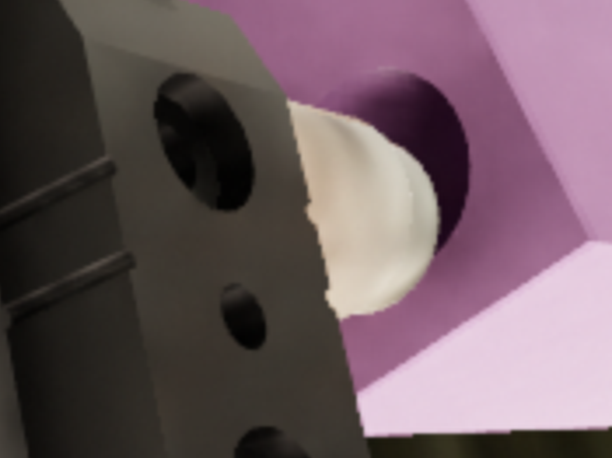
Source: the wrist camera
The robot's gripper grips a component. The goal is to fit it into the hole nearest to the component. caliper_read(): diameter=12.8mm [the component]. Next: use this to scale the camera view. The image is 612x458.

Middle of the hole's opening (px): (379, 173)
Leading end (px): (372, 228)
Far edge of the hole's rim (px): (294, 167)
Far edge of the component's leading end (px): (301, 221)
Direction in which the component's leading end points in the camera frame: [0.69, 0.12, 0.72]
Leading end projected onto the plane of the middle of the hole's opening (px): (392, 230)

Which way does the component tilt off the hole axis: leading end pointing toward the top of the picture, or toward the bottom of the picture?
Down

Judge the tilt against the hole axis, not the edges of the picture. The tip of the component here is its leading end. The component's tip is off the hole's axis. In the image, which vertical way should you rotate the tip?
Up

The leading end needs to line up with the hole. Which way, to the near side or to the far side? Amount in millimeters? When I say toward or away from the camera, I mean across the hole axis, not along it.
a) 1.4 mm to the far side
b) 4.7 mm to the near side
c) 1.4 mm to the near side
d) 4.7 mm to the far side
a

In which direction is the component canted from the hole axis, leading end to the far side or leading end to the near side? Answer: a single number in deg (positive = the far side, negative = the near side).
0.4
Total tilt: 4.5°
